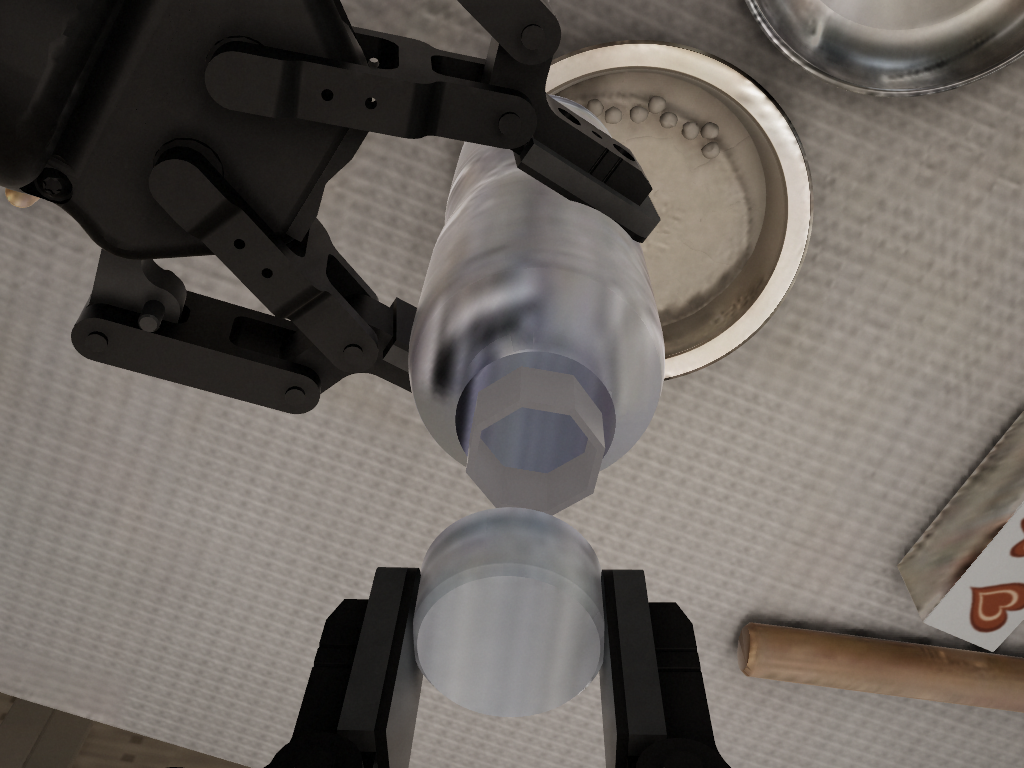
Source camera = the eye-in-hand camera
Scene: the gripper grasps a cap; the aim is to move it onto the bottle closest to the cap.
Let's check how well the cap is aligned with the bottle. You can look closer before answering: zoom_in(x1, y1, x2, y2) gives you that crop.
zoom_in(320, 240, 730, 650)
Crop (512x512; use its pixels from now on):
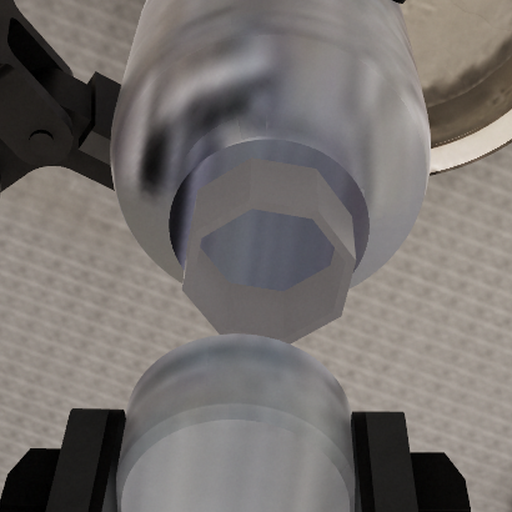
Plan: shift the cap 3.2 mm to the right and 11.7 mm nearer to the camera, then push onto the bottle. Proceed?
Yes. It's already straight, so go ahead.
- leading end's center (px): (238, 428)
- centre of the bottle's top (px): (267, 275)
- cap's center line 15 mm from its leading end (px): (235, 502)
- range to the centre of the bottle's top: 19.4 cm
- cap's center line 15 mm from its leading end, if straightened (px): (234, 503)
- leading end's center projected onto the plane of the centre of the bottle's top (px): (243, 339)
